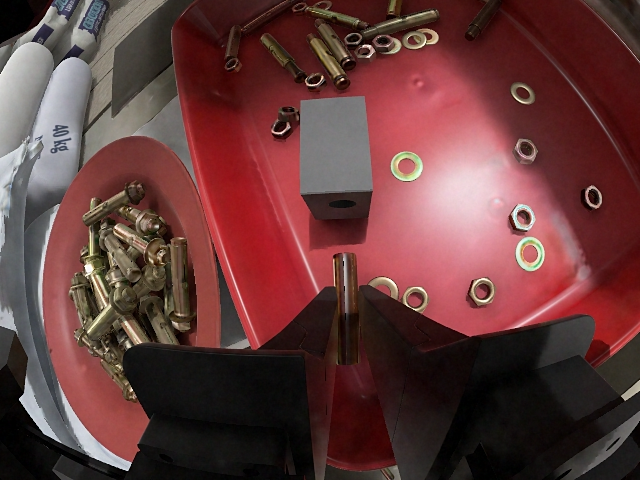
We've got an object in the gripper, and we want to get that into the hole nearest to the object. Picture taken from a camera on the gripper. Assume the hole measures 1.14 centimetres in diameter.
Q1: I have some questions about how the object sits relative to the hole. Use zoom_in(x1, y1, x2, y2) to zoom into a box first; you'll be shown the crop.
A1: zoom_in(240, 180, 410, 350)
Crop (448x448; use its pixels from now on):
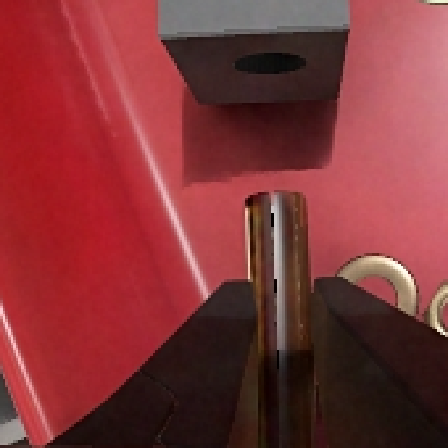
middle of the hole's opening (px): (269, 63)
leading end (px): (275, 197)
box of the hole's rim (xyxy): [232, 52, 307, 74]
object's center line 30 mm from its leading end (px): (283, 399)
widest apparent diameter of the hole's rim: 75 px
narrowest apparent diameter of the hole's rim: 21 px
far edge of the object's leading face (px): (275, 204)
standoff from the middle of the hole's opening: 20.3 mm
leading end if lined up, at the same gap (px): (274, 196)
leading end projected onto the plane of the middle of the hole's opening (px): (271, 67)
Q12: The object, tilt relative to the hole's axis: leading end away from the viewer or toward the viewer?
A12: away
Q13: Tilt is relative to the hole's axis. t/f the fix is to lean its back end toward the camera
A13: false
